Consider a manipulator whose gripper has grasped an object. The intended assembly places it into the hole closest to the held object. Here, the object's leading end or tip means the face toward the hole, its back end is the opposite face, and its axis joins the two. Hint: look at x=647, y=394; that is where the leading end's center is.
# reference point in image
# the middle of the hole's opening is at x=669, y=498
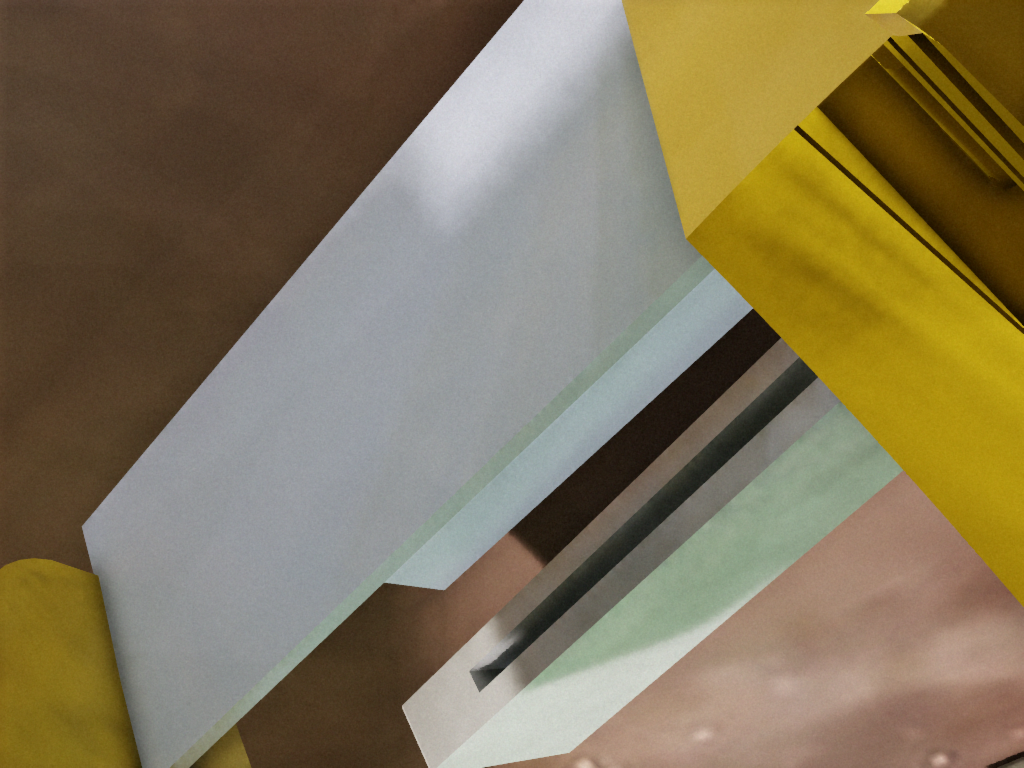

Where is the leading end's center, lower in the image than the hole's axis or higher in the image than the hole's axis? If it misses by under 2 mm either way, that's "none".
Higher
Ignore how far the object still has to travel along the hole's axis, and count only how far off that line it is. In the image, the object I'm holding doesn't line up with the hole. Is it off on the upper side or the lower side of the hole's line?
upper
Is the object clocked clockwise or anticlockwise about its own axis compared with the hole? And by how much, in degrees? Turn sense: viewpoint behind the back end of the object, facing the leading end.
Clockwise, 1°
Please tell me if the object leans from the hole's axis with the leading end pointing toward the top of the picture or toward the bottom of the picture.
Down
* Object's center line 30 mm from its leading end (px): x=383, y=317
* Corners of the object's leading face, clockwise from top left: x=438, y=576, x=900, y=150, x=912, y=163, x=444, y=590
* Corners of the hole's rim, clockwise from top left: x=469, y=671, x=909, y=252, x=928, y=274, x=479, y=692
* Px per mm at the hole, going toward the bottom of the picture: 11.6
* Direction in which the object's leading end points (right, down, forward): [0.66, 0.18, 0.73]
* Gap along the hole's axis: 5 mm
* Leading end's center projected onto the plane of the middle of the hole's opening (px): x=678, y=400
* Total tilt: 4°
